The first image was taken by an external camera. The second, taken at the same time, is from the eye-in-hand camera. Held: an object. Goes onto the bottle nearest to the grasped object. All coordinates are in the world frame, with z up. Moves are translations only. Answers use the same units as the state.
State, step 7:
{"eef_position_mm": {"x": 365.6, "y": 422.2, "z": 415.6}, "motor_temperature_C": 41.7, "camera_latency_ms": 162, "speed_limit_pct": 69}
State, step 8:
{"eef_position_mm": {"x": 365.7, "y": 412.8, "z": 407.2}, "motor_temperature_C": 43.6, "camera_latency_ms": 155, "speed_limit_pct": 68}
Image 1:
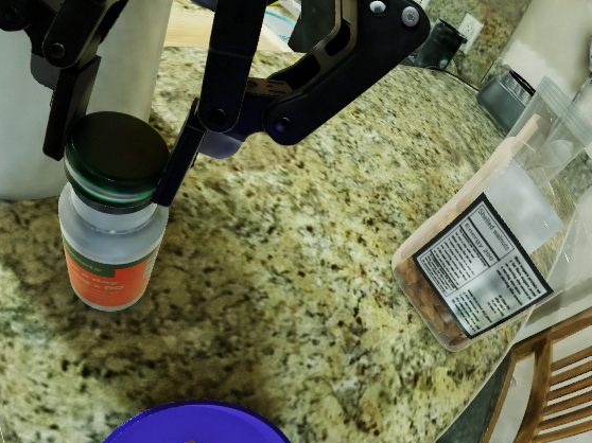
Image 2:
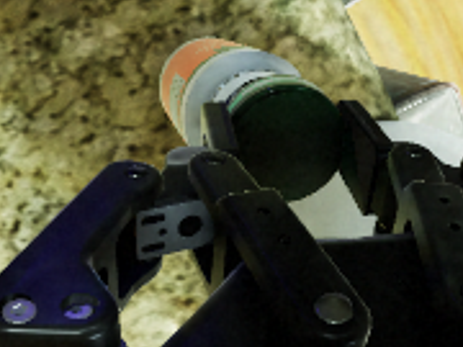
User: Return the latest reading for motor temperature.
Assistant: 43.6 C
